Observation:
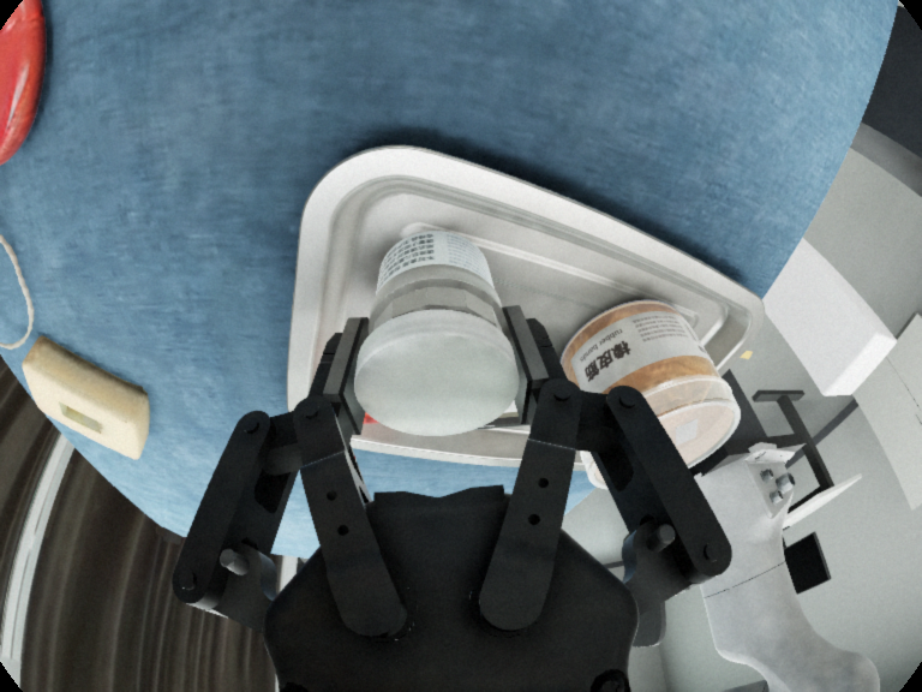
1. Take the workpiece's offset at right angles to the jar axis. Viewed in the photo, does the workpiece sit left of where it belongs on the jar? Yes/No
Yes
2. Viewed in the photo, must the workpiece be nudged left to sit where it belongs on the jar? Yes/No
No
